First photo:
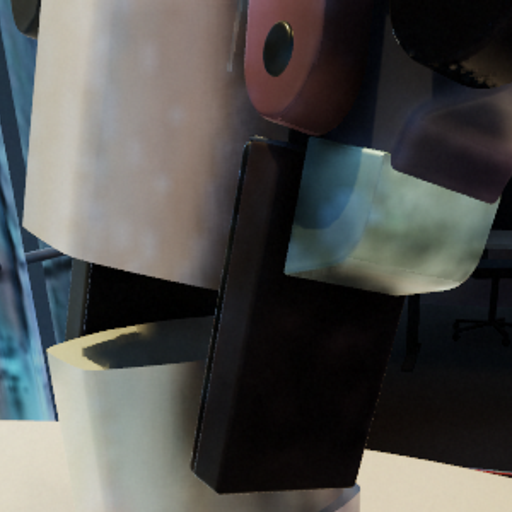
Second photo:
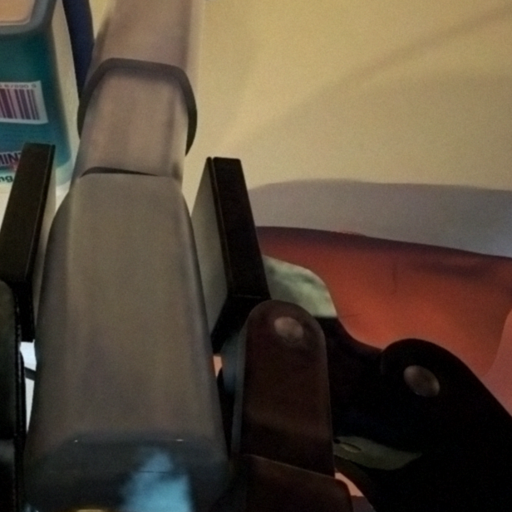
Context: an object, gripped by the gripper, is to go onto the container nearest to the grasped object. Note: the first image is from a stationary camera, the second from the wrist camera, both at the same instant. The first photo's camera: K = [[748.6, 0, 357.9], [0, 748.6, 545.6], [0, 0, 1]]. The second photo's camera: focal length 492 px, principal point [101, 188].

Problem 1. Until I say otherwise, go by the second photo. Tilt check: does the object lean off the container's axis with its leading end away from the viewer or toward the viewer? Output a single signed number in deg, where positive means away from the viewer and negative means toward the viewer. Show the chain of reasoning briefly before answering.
If it were straight, the object would be seen about 65° from end-on
It's seen about 52° from end-on
Its back end leans 65 - 52 = 13° toward the viewer, so its leading end points away from the viewer
Answer: 13
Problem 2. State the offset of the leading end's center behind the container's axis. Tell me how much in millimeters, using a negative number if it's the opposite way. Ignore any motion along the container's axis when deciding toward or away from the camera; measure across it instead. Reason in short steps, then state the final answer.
The second photo: leading end at [118, 254], container at [121, 223]
The first photo: leading end at [214, 269], container at [205, 335]
Let g be the gap along the axis, d the offset away from the second photo's camera, and s the offset to the right in the second photo
s ≈ 0.5 mm
In the second photo it looks 6.4 mm out along the axis: 0.88 g + 0.47 d = 6.4
In the first photo it looks 2.0 mm across the axis (right is positive): -0.88 d + 0.47 s = 2.0
Solving: g = 8.3 mm, d = -2.0 mm
Answer: -2.0
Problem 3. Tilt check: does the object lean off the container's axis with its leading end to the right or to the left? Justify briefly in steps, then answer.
Leading end at [118, 254]
30 mm back along its center line: [121, 403]
If it were straight, that would be at [93, 411]
The difference has a component of 25.3 px to the right
At about 6.03 px/mm, that's 25.3 / 6.03 = 4.2 mm
Its back end leans asin(4.2 / 30) = 8° that way, so its leading end points to the left
Answer: Left
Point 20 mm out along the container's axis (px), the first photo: [190, 172]
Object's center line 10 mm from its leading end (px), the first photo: [229, 189]
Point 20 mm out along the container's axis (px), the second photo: [106, 312]
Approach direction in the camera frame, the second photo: [0.16, -0.83, 0.53]
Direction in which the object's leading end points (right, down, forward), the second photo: [0.01, -0.70, 0.71]
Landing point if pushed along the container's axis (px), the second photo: [124, 218]
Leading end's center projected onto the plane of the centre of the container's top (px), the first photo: [219, 334]
